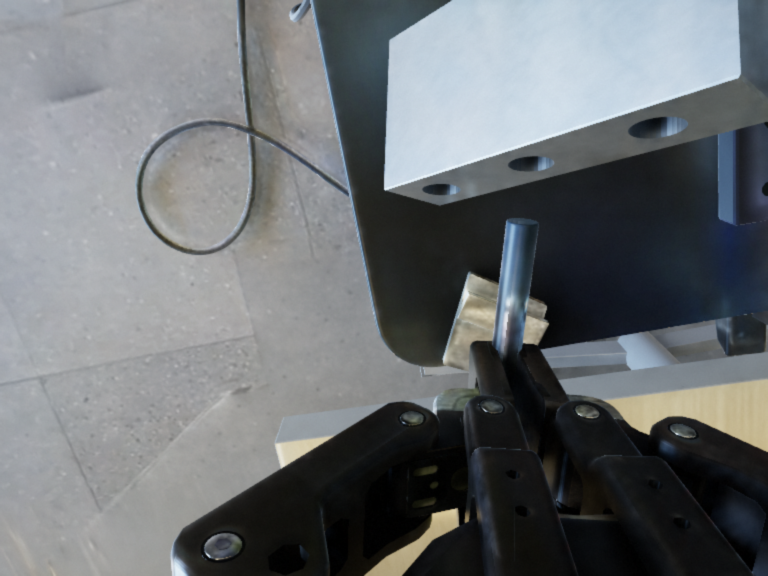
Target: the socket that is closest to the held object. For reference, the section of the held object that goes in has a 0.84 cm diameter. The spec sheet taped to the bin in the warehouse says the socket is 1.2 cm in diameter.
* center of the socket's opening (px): [530, 164]
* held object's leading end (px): [522, 221]
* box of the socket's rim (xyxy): [508, 156, 554, 171]
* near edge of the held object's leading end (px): [521, 224]
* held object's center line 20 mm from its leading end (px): [513, 292]
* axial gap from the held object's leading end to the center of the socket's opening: 16.0 mm
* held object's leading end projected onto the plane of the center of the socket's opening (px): [523, 162]
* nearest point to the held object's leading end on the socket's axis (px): [530, 222]
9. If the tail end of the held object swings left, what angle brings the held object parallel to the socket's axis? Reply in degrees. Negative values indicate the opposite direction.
-7
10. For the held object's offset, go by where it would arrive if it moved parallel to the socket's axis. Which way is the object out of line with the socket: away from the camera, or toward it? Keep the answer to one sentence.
It is out of line toward the camera.
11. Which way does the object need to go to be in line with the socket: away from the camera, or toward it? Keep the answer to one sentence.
It needs to go away from the camera.
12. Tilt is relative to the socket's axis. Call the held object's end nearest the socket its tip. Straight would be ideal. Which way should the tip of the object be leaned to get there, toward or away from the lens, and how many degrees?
Away from the lens, 26°
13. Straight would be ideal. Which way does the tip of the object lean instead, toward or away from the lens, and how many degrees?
Toward the lens, 26°
